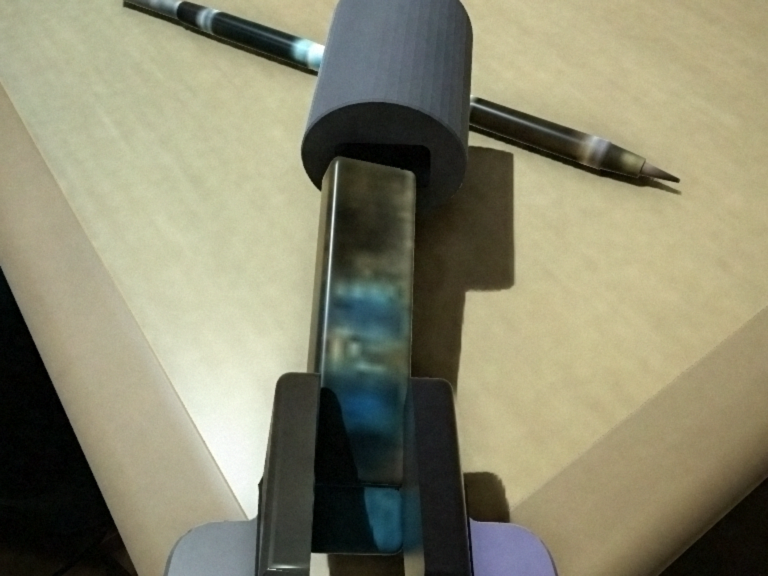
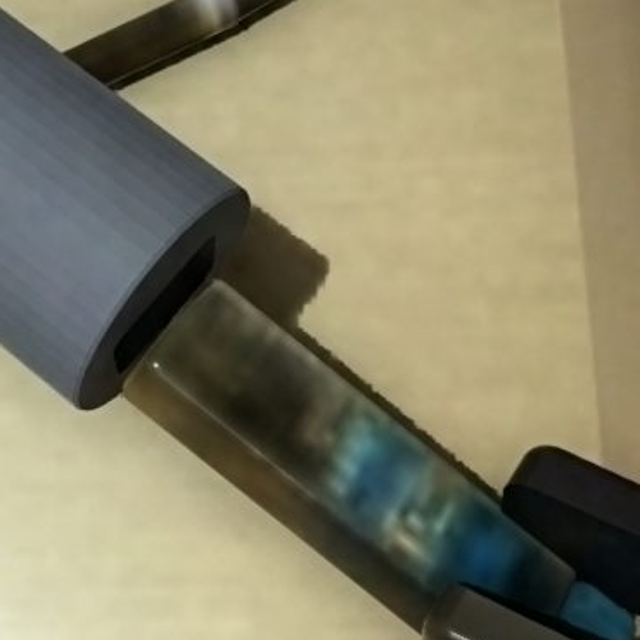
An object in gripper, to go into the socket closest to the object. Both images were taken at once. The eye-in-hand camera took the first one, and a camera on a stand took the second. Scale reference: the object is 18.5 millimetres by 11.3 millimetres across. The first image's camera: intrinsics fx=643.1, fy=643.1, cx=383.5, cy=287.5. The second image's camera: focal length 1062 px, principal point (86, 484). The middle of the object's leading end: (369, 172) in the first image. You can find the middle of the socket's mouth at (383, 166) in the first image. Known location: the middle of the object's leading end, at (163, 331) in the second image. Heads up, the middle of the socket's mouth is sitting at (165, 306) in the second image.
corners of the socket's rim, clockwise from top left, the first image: (332, 142), (430, 145), (430, 188), (340, 185)
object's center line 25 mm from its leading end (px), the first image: (362, 282)
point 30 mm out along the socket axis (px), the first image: (366, 282)
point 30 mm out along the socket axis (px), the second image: (346, 448)
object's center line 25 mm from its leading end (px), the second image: (310, 449)
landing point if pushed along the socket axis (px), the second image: (151, 322)
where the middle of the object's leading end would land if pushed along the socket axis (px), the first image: (370, 165)
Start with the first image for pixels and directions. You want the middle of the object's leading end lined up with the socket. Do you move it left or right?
right
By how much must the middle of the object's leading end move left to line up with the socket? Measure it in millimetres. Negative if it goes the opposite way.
-3
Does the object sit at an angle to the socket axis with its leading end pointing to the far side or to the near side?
near side
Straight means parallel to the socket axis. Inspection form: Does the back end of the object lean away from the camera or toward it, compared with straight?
The back end leans 13° away from the camera.
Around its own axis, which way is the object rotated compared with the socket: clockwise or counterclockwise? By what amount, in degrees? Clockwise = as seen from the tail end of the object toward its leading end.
clockwise, 23°
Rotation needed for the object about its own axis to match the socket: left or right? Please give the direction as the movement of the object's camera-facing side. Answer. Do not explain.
left
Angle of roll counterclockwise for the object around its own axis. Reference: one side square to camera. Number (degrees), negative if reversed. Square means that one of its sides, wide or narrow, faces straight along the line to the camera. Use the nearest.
-15
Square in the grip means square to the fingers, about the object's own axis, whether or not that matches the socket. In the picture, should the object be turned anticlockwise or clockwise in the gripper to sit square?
anticlockwise
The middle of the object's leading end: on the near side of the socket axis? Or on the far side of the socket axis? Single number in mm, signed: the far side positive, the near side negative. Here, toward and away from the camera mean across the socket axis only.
0
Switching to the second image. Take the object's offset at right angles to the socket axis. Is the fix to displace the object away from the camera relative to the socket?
Yes
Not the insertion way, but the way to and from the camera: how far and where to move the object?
1 mm farther from the camera
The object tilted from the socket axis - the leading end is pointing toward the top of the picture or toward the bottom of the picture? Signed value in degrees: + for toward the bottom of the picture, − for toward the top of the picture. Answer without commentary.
-1
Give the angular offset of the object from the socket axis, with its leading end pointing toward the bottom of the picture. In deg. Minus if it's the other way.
-1
